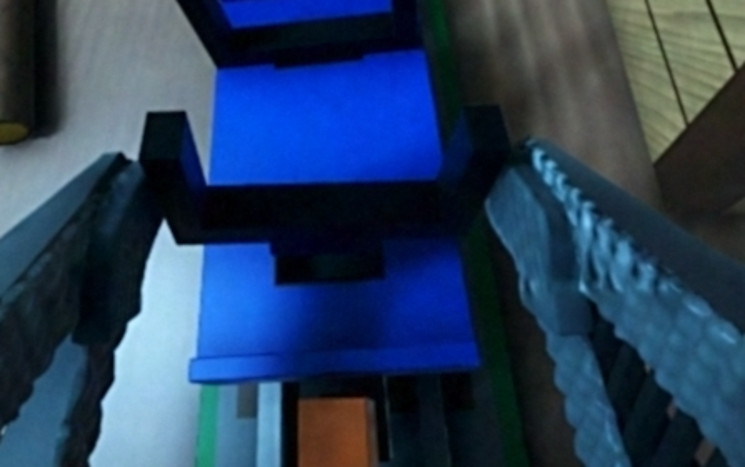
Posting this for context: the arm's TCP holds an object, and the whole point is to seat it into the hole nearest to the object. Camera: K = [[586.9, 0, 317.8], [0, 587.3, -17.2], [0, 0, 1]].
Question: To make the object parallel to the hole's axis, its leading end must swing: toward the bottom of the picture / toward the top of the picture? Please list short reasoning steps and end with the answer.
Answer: Leading end at x=321, y=237
30 mm back along its center line: x=324, y=169
If it were straight, that would be at x=294, y=192
The difference has a component of 22.3 px toward the top of the picture
At about 6.21 px/mm, that's 22.3 / 6.21 = 3.6 mm
Its top leans asin(3.6 / 30) = 7° that way, so its leading end points toward the bottom of the picture
Answer: up
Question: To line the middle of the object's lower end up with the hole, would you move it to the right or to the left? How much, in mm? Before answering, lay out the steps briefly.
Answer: Leading end at x=321, y=237, hole at x=327, y=253
Gap along the axis ≈ 12.0 mm
Pushed straight in, it lands at x=329, y=251
Its miss has a component of 1.5 px to the right
Scale that way ≈ 4.57 px/mm
Offset = 1.5 / 4.57 = 0.3 mm
Answer: left, 0.3 mm
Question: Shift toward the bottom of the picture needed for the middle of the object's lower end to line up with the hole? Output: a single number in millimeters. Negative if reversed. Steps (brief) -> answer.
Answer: Leading end at x=321, y=237, hole at x=327, y=253
Gap along the axis ≈ 12.0 mm
Pushed straight in, it lands at x=329, y=251
Its miss has a component of 2.1 px toward the top of the picture
Scale that way ≈ 4.97 px/mm
Offset = 2.1 / 4.97 = 0.4 mm
Answer: +0.4
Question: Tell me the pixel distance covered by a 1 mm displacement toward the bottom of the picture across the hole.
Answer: 5.0
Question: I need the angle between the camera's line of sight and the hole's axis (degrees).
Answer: 14°
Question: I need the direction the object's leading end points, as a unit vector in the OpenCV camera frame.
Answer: [-0.01, 0.69, 0.73]
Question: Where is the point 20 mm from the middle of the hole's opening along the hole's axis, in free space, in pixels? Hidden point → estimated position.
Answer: x=313, y=230
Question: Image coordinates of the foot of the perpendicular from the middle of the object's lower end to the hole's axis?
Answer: x=319, y=240
